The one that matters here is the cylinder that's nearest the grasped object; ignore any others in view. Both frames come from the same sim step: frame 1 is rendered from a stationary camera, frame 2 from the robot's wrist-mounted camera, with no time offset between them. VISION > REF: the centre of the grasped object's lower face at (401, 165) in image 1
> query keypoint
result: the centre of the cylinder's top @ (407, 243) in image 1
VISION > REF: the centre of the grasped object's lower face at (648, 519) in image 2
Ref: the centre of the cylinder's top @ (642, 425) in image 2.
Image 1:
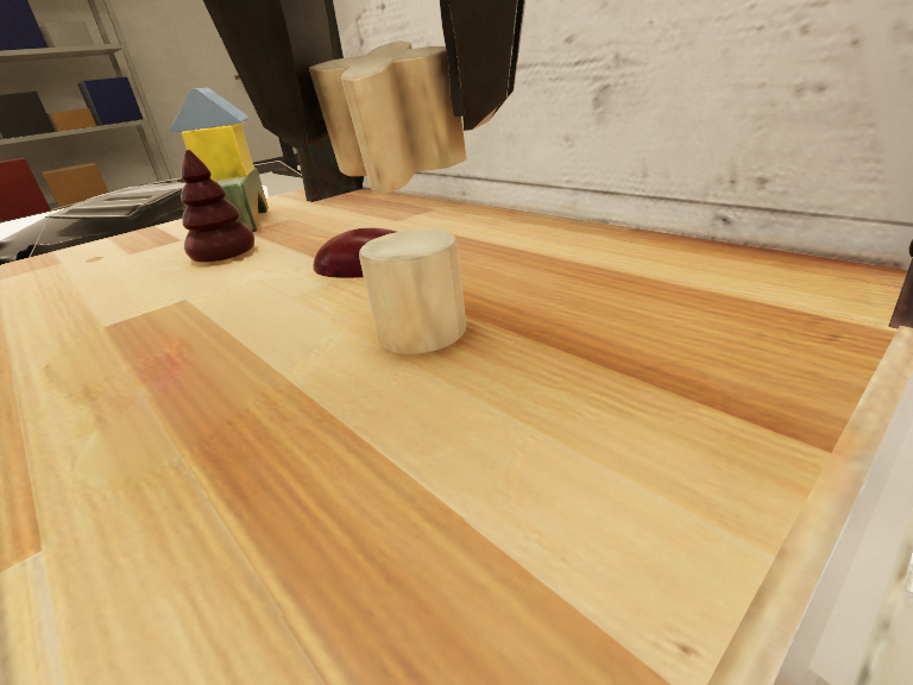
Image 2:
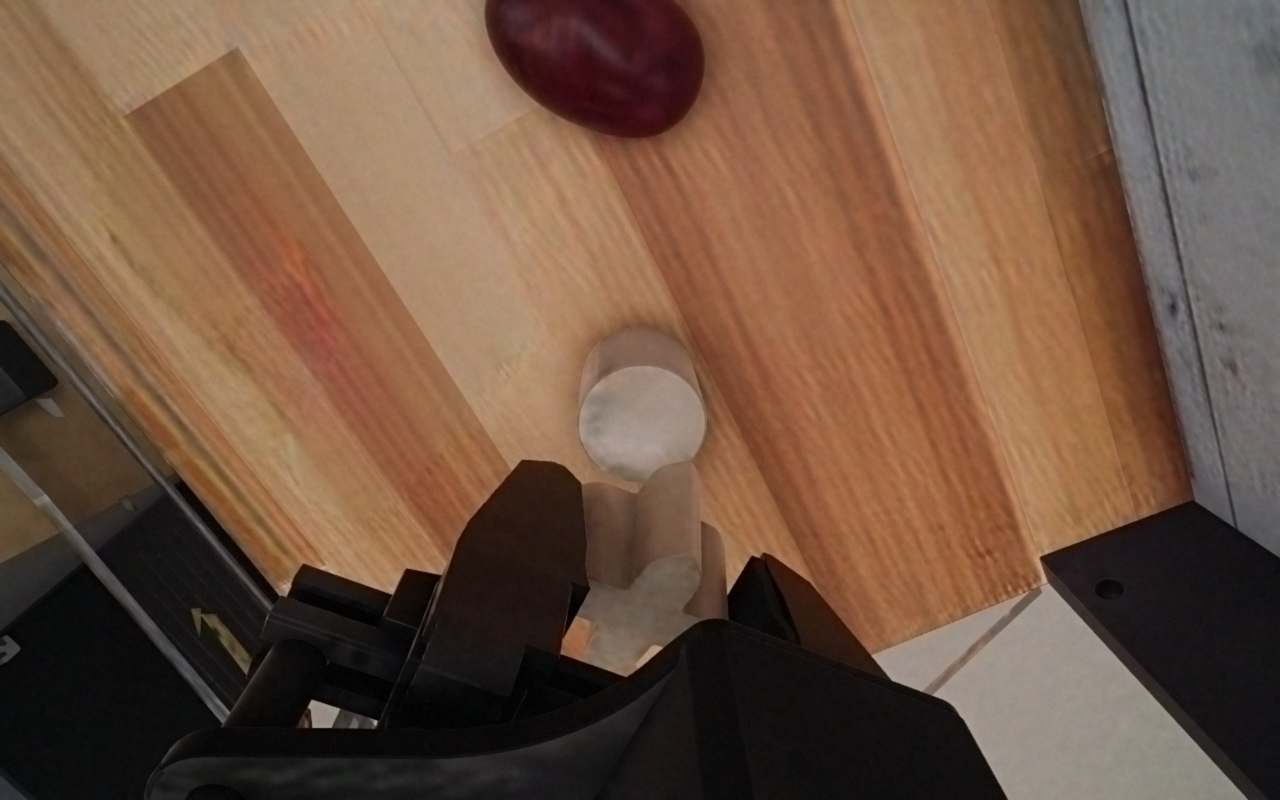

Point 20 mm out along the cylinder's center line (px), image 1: (396, 172)
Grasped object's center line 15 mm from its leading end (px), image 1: (388, 102)
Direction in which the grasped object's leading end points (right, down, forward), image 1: [0.14, 0.75, 0.65]
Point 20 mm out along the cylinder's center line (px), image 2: (645, 467)
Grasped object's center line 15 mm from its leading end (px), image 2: (643, 576)
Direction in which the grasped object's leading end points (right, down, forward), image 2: [0.06, -0.53, 0.84]
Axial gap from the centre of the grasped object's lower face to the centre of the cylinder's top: 23.1 mm
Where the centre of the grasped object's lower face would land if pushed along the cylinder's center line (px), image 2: (643, 466)
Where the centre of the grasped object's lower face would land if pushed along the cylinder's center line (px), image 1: (415, 252)
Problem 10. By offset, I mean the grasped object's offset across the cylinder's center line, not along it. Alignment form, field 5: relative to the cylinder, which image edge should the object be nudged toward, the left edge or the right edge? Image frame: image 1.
Left edge
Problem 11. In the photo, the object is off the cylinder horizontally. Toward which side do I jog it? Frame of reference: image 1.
The left side
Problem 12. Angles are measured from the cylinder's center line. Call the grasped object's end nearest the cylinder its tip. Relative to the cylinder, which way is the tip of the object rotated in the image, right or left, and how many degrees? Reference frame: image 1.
Right, 3.6 degrees
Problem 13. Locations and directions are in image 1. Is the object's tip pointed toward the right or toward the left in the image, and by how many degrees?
Toward the right, 3.6°
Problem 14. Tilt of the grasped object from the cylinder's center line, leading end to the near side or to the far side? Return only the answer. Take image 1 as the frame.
Far side
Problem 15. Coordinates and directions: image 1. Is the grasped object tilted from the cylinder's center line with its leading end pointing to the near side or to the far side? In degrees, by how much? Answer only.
11.5° to the far side
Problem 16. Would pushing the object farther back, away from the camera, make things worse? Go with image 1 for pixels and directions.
No
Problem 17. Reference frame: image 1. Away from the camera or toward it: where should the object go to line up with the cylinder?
Away from it
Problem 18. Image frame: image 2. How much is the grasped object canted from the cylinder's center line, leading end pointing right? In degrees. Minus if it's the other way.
+6.0
